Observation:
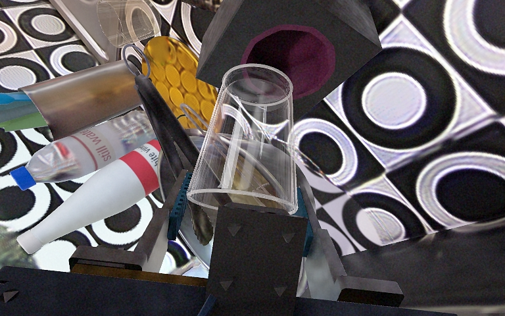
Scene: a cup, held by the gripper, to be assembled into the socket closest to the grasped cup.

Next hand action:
Tilt the cup's tail end 6° right and 12° to the near side, pivoting on its leading end. Shift the cup 21.9 mm right and 10.7 mm to the near side. Then guide it straight in.

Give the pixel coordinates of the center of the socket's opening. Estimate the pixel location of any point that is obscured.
[287, 67]

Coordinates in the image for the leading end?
[257, 86]

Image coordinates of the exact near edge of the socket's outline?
[289, 29]

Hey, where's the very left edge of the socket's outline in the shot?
[245, 68]

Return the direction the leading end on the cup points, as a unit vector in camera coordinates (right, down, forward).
[0.12, -0.93, 0.34]

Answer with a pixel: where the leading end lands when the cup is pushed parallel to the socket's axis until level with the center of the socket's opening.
[257, 79]
